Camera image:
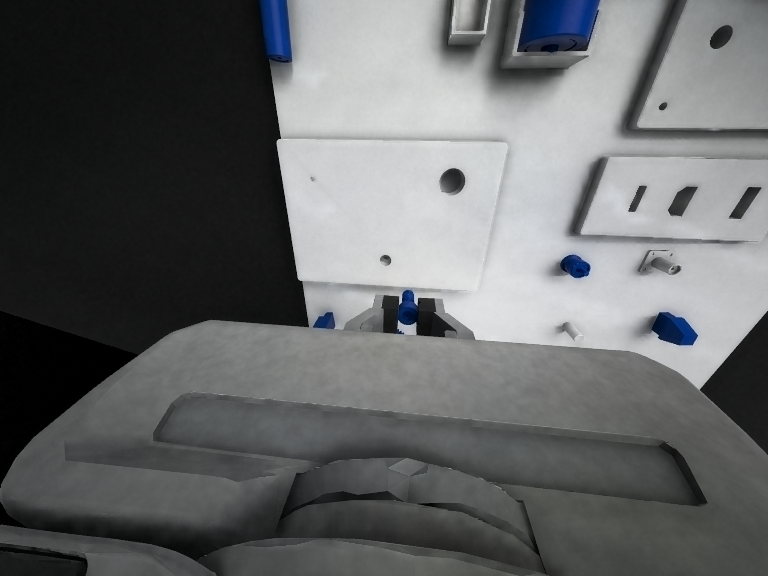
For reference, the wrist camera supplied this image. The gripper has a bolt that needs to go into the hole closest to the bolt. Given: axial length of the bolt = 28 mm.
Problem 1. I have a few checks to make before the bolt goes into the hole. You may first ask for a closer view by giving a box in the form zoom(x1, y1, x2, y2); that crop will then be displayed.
zoom(350, 210, 460, 320)
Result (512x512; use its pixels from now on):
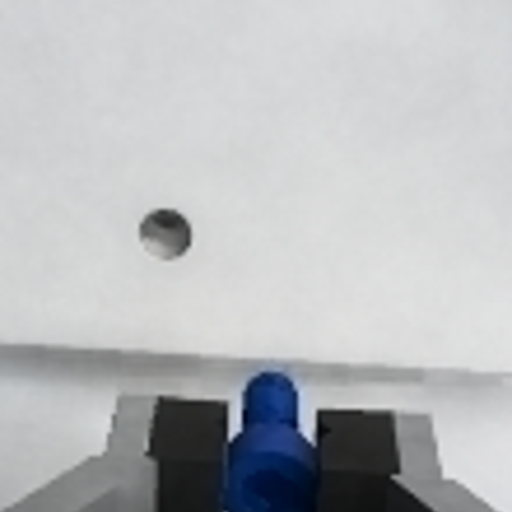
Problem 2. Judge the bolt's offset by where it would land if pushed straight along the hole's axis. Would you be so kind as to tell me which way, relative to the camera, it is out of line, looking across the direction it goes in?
Away from the camera
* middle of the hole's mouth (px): (164, 235)
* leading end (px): (271, 396)
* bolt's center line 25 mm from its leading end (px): (269, 482)
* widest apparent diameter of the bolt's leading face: 55 px
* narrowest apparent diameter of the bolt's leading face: 49 px
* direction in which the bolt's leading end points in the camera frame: [0.10, -0.41, 0.91]
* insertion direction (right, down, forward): [0.10, -0.46, 0.88]
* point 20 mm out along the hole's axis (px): (152, 282)
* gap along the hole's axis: 34.0 mm
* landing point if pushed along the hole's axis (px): (274, 300)
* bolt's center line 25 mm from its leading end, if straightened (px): (268, 491)
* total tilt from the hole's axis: 3°
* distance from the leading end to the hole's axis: 22.1 mm
